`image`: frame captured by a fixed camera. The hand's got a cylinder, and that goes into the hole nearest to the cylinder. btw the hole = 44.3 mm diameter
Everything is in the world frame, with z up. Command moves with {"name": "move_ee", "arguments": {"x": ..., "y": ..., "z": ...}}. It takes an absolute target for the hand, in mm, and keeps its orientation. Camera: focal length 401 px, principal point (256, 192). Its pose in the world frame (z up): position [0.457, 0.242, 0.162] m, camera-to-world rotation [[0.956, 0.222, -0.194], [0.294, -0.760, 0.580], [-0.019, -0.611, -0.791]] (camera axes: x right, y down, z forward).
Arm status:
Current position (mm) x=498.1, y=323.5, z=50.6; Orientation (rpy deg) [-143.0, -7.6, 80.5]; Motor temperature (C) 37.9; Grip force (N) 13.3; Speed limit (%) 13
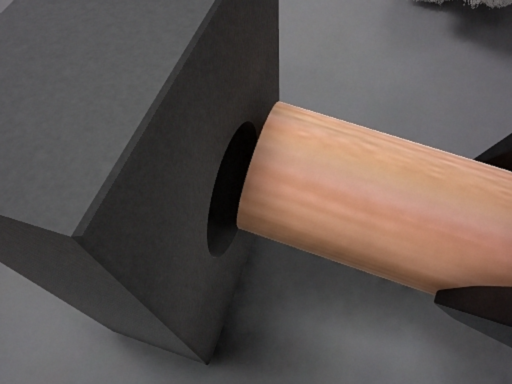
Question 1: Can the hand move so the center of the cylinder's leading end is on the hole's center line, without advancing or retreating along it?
{"name": "move_ee", "arguments": {"x": 497.8, "y": 312.0, "z": 49.7}}

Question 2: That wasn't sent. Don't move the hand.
{"name": "move_ee", "arguments": {"x": 498.1, "y": 323.5, "z": 50.6}}

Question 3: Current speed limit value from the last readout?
13%
